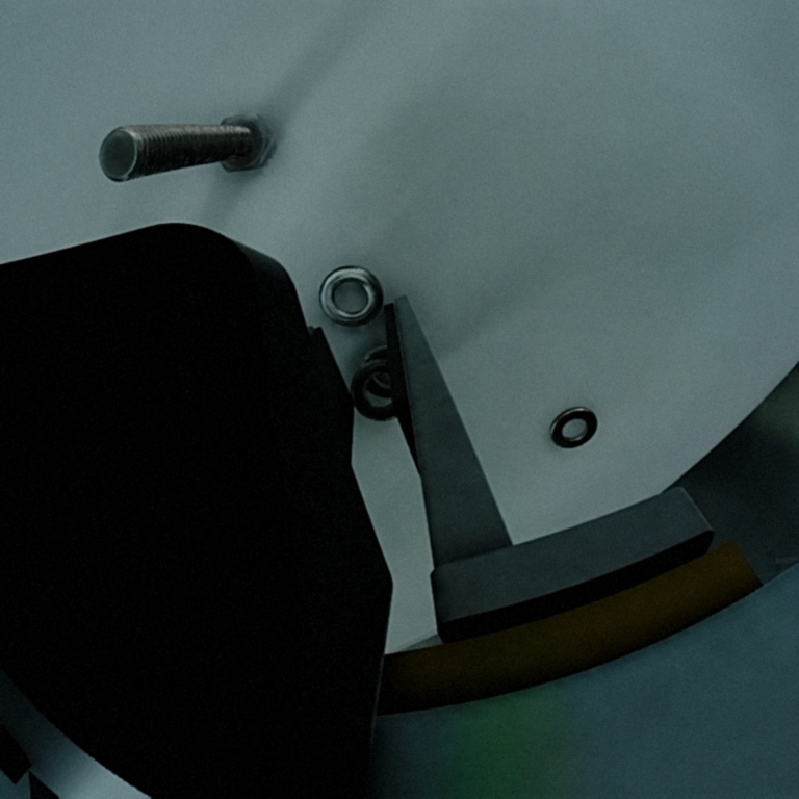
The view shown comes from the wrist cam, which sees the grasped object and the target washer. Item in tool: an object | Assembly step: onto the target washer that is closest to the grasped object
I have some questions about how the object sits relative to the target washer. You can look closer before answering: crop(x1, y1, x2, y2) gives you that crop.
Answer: crop(330, 300, 460, 430)
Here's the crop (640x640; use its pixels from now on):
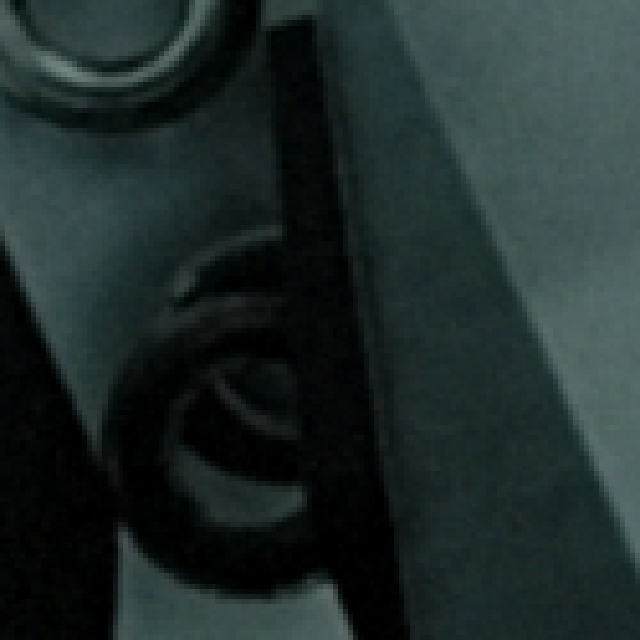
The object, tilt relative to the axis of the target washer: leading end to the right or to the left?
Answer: right
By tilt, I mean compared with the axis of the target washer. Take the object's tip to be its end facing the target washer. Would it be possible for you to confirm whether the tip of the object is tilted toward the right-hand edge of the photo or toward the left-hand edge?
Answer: It is tilted toward the right-hand edge.
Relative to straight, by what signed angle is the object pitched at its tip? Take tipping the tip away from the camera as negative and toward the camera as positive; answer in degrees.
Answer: -37°
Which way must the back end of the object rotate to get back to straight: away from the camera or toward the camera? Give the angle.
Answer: Away from the camera, 37°
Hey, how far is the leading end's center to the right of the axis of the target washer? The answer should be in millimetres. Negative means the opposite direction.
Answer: -1.7
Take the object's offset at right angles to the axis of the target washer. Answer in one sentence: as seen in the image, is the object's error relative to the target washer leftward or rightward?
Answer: Its error is leftward.
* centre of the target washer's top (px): (289, 368)
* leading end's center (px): (256, 446)
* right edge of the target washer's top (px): (435, 382)
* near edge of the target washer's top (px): (301, 238)
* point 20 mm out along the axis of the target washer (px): (275, 544)
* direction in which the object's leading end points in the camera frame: [0.13, 0.06, 0.99]
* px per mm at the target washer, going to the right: 14.8
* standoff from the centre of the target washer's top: 9.2 mm
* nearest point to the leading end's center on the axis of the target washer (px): (283, 443)
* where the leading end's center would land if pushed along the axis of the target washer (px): (264, 371)
